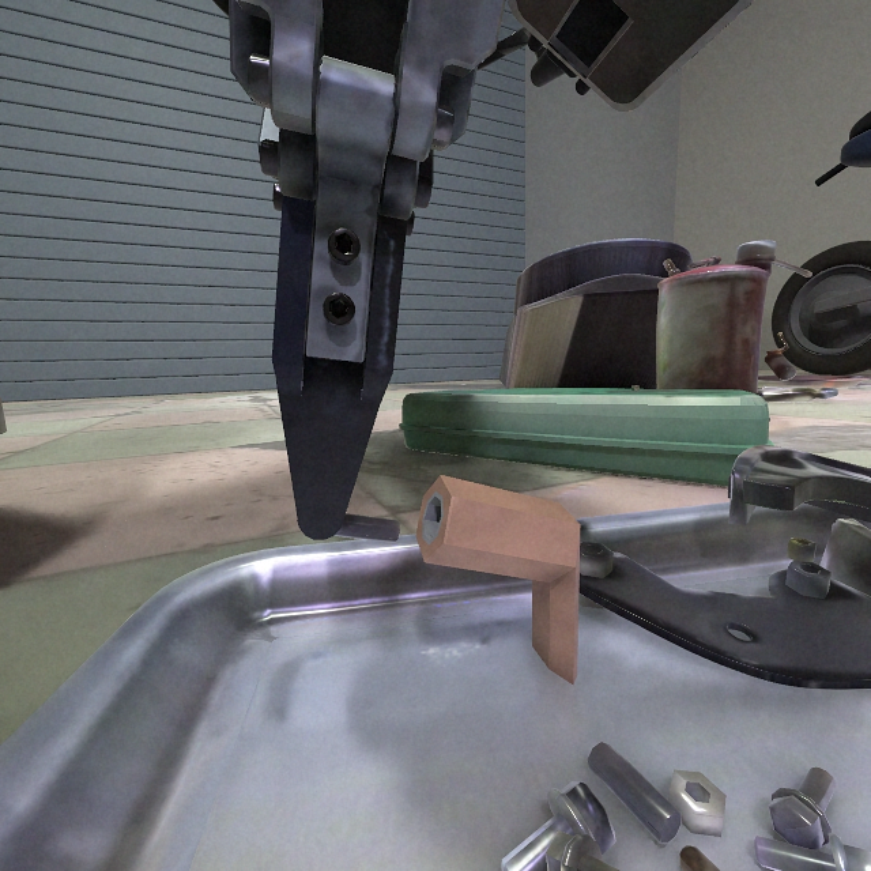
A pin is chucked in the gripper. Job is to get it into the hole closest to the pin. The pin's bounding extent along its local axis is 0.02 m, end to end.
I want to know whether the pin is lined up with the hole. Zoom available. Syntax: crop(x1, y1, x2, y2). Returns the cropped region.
crop(350, 460, 490, 600)
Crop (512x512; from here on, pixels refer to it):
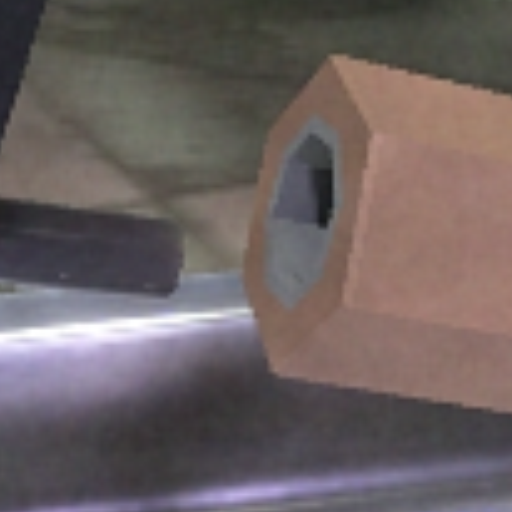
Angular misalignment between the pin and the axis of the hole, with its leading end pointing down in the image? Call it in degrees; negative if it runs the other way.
-3
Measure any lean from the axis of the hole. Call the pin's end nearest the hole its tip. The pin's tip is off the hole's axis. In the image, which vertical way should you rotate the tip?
Down
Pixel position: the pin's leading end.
[172, 261]
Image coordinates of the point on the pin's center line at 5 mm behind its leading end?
[93, 251]
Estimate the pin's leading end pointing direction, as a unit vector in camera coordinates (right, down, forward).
[0.90, 0.20, 0.39]
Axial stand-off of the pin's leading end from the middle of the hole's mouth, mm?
7.1 mm
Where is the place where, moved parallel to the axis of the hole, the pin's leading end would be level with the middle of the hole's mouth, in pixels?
[277, 280]
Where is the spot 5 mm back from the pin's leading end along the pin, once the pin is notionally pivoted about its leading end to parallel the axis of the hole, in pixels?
[93, 246]
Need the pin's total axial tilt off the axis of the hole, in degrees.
4°
